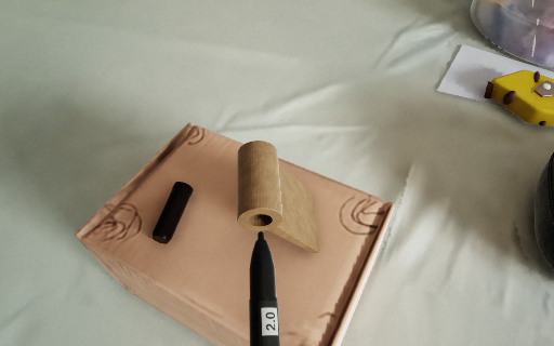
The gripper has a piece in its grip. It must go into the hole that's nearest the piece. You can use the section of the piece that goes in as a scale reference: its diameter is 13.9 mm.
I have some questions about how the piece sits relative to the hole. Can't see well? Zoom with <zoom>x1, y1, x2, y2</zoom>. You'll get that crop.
<zoom>190, 180, 330, 320</zoom>
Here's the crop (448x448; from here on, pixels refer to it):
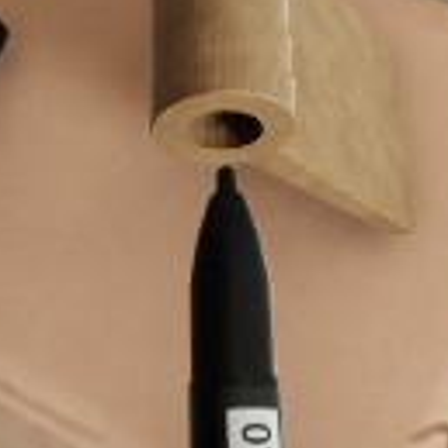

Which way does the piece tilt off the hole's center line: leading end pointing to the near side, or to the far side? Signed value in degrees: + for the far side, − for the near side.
-8

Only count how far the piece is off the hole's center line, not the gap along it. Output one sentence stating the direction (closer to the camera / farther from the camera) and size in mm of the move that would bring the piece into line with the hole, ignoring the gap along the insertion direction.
Move it 7.8 mm farther from the camera.

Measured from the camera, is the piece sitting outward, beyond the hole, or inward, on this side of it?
Inward
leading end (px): (225, 162)
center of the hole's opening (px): (224, 130)
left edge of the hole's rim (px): (184, 132)
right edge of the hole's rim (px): (263, 128)
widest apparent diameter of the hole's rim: 80 px
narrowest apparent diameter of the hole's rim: 39 px
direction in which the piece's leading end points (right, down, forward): [-0.06, -0.88, 0.48]
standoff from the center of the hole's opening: 11.0 mm
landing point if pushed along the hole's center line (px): (223, 109)
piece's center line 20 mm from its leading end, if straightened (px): (229, 268)
